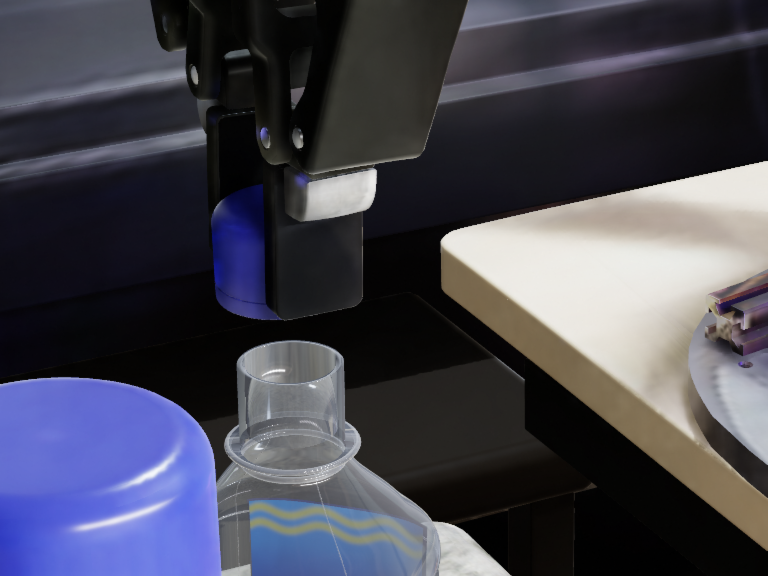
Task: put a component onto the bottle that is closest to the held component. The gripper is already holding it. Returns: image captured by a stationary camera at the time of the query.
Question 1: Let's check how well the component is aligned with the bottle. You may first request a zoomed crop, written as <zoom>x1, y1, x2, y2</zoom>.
<zoom>190, 220, 410, 440</zoom>
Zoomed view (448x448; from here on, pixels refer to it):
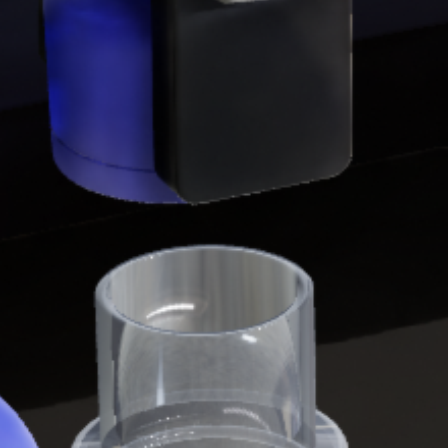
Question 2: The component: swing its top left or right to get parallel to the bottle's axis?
right
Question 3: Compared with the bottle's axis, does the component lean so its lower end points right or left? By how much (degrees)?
right, 2°
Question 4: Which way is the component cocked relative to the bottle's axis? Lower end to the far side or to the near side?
far side
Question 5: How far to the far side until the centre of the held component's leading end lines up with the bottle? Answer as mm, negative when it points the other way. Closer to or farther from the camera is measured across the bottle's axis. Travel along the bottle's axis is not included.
1
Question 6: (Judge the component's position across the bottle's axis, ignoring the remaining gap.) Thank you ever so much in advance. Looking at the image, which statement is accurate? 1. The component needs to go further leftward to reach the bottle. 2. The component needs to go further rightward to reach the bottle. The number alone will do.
2
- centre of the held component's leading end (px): (186, 145)
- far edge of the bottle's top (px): (202, 244)
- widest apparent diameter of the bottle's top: 219 px
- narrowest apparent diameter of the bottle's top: 94 px
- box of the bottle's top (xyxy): [94, 245, 313, 339]
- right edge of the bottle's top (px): (314, 287)
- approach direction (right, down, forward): [0.01, 0.91, 0.41]
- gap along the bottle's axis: 19 mm
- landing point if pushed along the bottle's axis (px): (191, 295)
